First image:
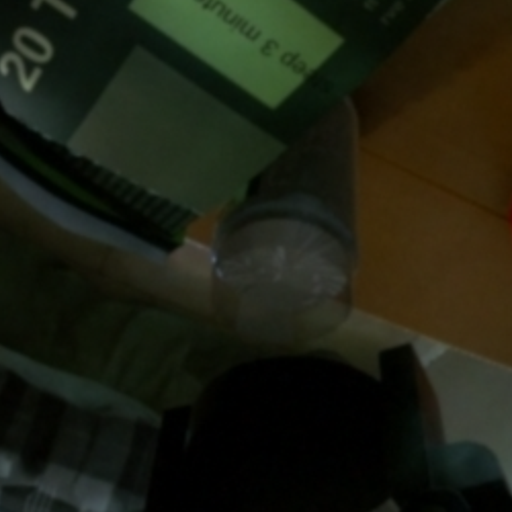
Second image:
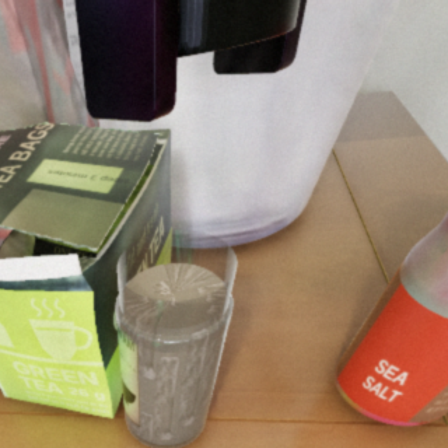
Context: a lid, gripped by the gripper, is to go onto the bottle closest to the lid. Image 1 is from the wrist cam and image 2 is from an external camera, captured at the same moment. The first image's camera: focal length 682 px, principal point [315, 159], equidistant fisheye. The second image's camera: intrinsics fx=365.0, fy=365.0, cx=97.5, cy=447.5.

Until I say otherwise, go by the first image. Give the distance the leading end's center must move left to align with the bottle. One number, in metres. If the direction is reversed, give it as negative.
0.0064
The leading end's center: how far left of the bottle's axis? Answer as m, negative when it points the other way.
-0.0064
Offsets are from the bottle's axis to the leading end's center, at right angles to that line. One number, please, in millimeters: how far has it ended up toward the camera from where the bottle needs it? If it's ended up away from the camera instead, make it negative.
+11.8 mm
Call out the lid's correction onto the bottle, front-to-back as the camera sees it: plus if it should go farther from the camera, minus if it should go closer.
+11.8 mm
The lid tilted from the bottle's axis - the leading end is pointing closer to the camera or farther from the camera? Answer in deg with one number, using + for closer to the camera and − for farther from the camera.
-8.3
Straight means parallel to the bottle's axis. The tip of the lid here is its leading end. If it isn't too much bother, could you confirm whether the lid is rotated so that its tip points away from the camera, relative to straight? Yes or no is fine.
Yes
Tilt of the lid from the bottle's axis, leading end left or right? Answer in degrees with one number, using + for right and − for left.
-1.5
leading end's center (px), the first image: [296, 429]
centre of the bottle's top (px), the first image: [283, 267]
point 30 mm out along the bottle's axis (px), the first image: [275, 351]
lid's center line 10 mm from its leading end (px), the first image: [295, 466]
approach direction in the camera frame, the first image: [0.04, -0.59, 0.80]
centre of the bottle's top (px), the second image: [173, 293]
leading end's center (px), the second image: [193, 44]
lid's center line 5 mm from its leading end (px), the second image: [194, 13]
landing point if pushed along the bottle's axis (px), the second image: [176, 270]
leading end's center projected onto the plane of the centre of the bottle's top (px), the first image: [309, 239]
